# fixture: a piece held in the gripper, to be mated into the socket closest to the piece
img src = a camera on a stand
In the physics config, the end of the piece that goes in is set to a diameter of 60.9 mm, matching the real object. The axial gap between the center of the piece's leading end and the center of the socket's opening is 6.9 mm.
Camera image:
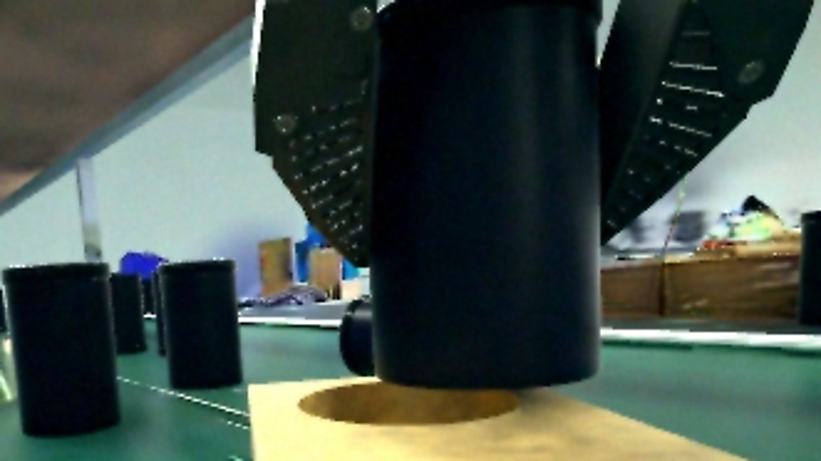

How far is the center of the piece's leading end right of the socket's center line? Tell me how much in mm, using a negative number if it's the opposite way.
21.7
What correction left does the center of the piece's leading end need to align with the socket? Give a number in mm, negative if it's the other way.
21.7
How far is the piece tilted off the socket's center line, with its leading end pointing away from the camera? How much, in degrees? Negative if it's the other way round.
-1
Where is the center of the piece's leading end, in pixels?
(480, 371)
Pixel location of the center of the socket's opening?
(404, 399)
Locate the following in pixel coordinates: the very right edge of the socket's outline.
(521, 399)
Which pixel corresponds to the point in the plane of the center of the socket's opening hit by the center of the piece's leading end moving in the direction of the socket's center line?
(481, 394)
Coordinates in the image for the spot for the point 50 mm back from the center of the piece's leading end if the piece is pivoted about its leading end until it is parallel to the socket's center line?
(477, 198)
